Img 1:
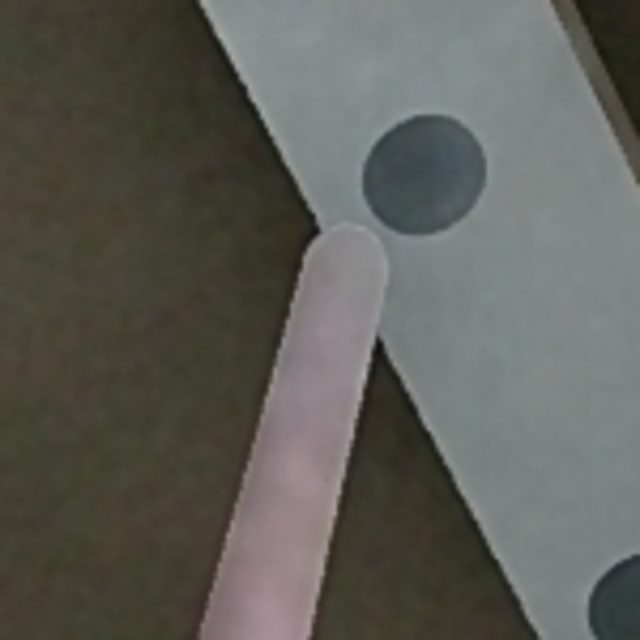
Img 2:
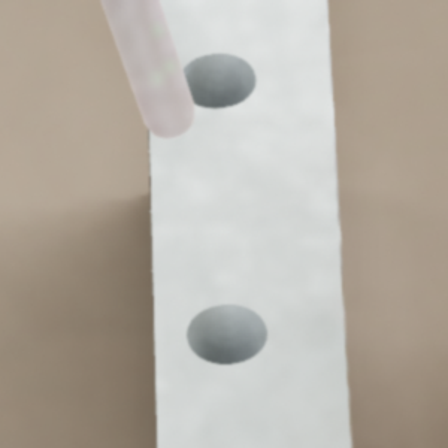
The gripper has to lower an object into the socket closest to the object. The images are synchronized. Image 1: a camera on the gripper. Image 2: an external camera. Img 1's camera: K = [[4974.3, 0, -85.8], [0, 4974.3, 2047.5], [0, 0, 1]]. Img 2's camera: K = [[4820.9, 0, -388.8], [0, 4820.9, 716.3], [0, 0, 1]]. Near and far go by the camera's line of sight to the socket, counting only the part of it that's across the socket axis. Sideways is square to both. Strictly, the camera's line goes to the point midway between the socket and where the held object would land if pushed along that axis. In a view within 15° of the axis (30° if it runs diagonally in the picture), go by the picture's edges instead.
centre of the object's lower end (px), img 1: [350, 252]
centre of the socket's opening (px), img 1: [424, 175]
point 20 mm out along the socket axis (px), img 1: [475, 326]
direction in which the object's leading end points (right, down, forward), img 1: [0.18, -0.71, 0.68]
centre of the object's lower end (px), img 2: [174, 129]
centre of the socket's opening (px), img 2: [226, 334]
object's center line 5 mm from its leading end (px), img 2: [160, 88]
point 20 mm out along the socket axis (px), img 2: [223, 186]
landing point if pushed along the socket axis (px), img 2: [179, 275]
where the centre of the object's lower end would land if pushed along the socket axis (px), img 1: [305, 104]
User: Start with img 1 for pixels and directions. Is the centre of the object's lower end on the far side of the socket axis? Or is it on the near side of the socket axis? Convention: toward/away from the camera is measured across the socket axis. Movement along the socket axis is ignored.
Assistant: near side
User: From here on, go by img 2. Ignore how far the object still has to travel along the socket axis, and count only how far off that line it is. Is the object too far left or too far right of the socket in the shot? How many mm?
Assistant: Left, 4 mm
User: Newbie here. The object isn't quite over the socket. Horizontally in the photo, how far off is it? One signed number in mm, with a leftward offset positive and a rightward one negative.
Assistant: +4 mm
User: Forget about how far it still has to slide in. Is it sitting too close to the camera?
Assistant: No
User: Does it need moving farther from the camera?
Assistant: No.
